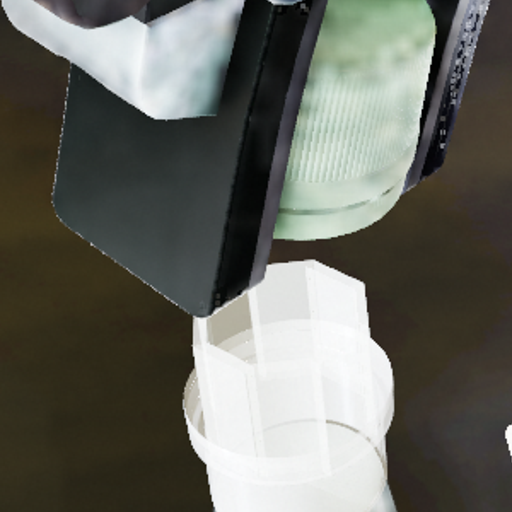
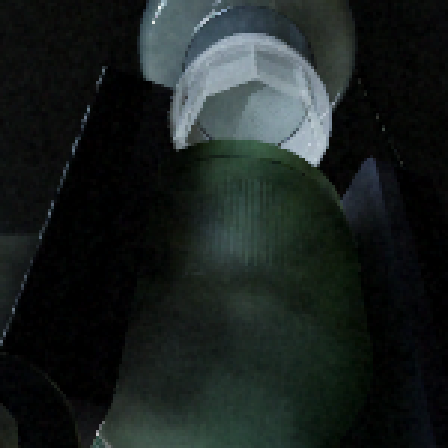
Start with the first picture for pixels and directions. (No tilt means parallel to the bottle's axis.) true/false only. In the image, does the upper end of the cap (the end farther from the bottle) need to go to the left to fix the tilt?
true

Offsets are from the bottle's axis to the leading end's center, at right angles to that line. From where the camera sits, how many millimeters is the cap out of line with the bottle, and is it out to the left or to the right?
2.3 mm, to the right

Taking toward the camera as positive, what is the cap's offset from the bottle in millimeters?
3.2 mm

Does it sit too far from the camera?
No.

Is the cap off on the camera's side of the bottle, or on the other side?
the camera's side

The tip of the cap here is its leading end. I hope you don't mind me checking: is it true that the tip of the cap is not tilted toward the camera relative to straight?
Yes
